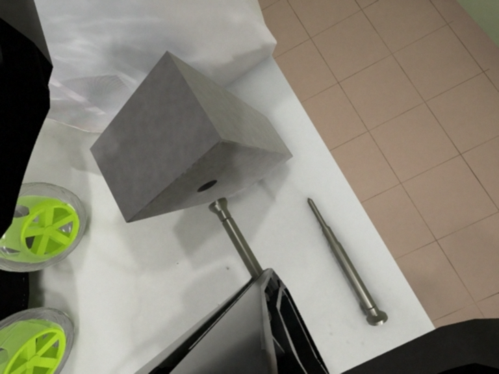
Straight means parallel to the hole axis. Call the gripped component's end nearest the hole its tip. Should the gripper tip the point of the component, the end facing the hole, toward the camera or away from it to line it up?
Toward the camera

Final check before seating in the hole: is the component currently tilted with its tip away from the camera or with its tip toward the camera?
It is tilted with its tip 8° away from the camera.
